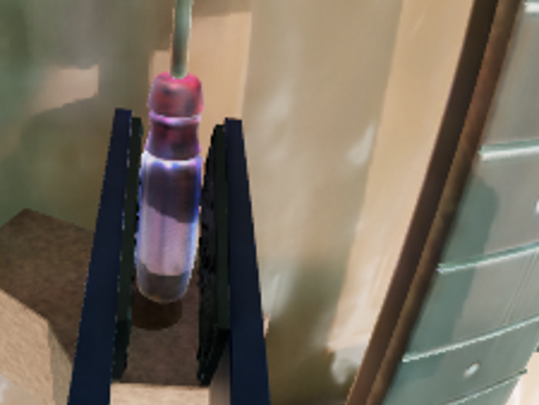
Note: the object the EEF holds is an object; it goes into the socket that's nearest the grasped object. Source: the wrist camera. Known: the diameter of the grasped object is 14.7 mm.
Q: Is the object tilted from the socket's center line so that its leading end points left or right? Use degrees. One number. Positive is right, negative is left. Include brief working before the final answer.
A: Leading end at [162, 291]
50 mm back along its center line: [176, 105]
If it were straight, that would be at [171, 119]
The difference has a component of 3.8 px right
At about 4.58 px/mm, that's 3.8 / 4.58 = 0.8 mm
Its tail end leans asin(0.8 / 50) = 1° that way, so its leading end points left
=> -1
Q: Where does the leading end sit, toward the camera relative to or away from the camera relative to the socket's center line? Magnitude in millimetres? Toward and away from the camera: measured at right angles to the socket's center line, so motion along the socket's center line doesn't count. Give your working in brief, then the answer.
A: Leading end at [162, 291], socket at [152, 308]
Gap along the axis ≈ 0.7 mm
Pushed straight in, it lands at [162, 293]
Its miss has a component of 15.1 px away from the camera
Scale that way ≈ 2.71 px/mm
Offset = 15.1 / 2.71 = 5.6 mm
=> away, 5.6 mm
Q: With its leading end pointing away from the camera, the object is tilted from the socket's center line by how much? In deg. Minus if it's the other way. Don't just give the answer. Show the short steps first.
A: If it were straight, the object would be seen about 47° from end-on
It's seen about 55° from end-on
Its tail end leans 55 - 47 = 8° away from the camera, so its leading end points toward the camera
=> -8
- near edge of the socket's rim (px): [151, 330]
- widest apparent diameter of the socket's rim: 62 px
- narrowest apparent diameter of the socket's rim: 43 px
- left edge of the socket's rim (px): [121, 306]
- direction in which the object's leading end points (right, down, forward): [-0.04, 0.86, 0.51]
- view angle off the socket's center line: 46 degrees
